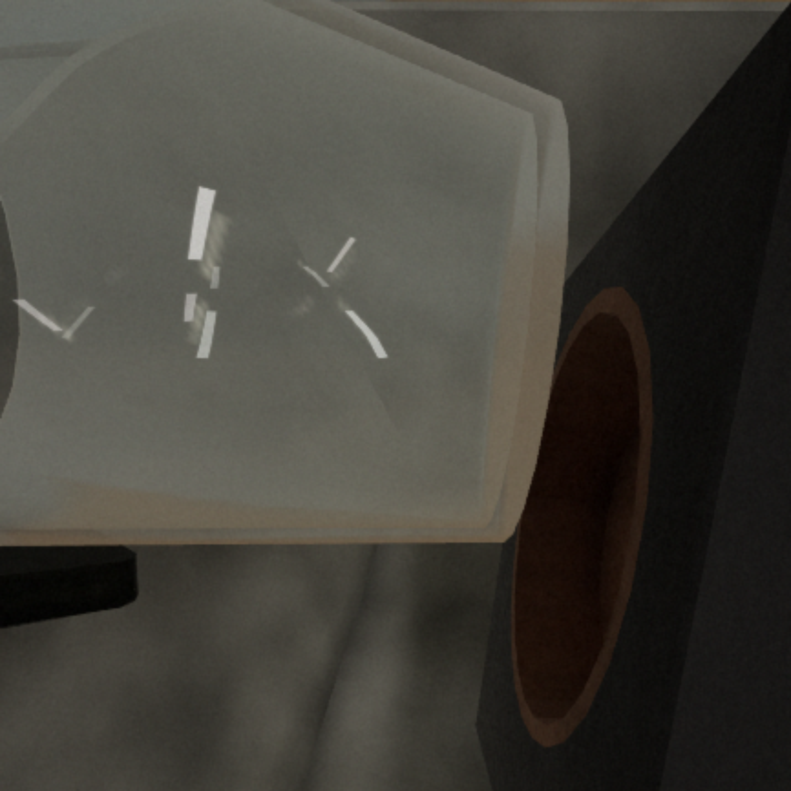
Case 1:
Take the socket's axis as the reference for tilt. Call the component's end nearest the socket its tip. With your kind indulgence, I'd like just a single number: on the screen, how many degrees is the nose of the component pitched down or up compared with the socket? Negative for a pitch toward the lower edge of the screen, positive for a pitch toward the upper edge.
+3.5°

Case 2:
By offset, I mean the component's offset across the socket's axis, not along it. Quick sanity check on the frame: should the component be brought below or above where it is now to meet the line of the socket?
Below
